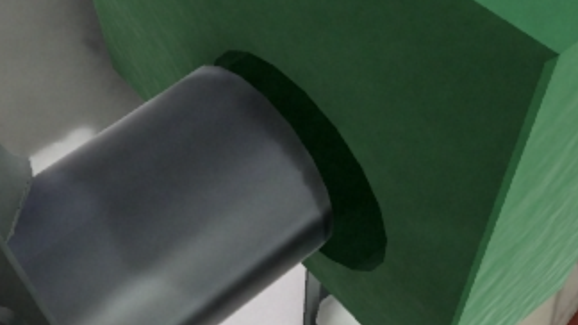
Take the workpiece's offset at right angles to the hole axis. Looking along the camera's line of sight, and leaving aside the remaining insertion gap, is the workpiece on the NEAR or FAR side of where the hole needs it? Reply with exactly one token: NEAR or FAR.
FAR
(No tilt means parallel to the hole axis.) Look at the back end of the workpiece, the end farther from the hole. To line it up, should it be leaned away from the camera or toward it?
Away
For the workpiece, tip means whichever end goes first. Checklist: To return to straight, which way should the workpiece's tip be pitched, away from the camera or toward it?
The tip should be pitched 2° toward the camera.
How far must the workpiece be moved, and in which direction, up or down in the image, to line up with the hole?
4.4 mm down
